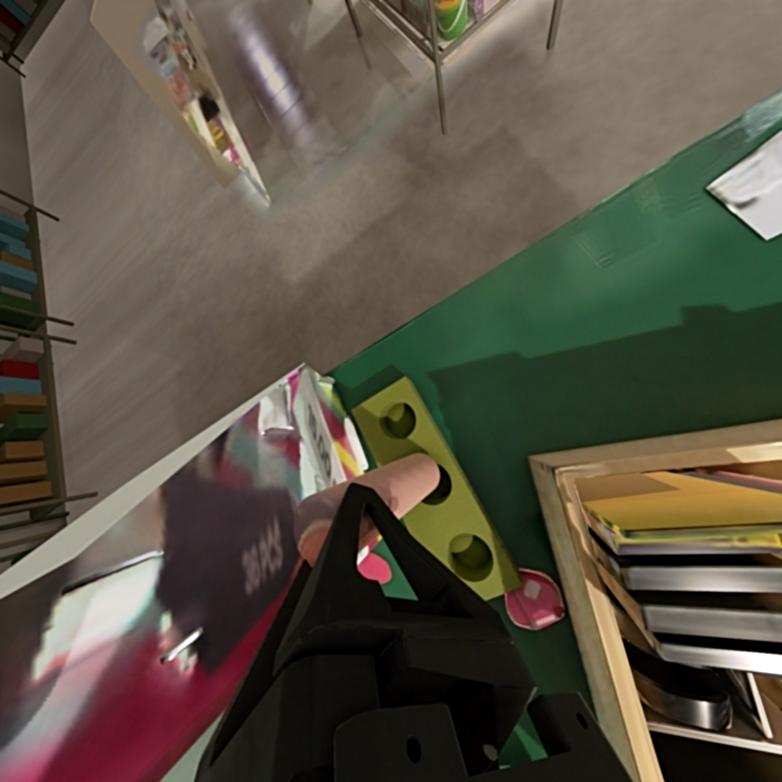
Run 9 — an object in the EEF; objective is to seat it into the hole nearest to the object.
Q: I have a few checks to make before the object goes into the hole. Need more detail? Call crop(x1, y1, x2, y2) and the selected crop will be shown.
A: crop(360, 410, 480, 530)
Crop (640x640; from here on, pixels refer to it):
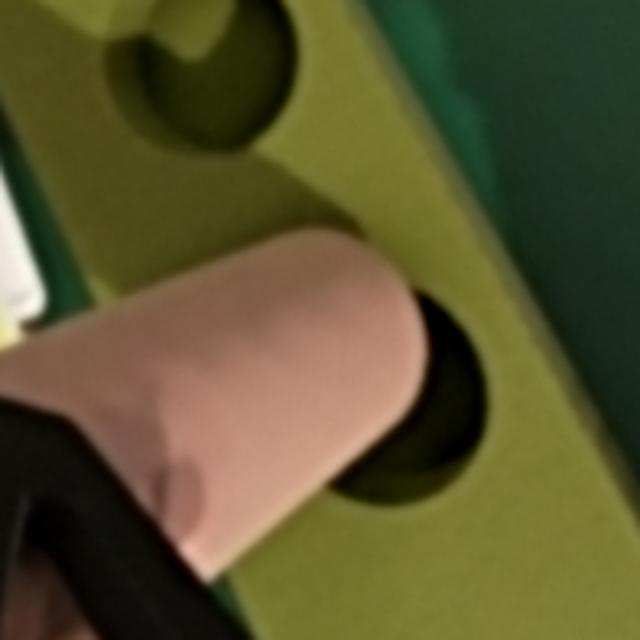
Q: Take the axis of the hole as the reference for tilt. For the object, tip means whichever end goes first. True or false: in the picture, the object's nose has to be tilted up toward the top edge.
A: False
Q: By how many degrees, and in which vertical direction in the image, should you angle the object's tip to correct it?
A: 4° down
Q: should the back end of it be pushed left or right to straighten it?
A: right
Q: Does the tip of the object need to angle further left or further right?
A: Further left
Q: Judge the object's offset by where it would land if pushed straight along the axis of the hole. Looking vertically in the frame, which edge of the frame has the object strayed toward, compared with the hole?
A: The top edge
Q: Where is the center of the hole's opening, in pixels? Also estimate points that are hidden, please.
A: (376, 391)
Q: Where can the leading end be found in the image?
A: (326, 333)
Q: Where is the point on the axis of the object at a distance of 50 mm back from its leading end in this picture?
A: (191, 414)
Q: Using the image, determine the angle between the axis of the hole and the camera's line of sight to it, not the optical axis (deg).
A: 16°
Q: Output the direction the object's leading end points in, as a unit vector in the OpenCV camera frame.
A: [0.48, 0.06, 0.88]
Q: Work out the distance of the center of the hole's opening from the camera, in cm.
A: 25.1 cm
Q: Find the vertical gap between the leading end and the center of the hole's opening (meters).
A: 0.005 m
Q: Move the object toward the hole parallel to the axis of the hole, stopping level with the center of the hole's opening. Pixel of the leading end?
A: (332, 328)
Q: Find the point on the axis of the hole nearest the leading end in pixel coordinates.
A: (370, 397)
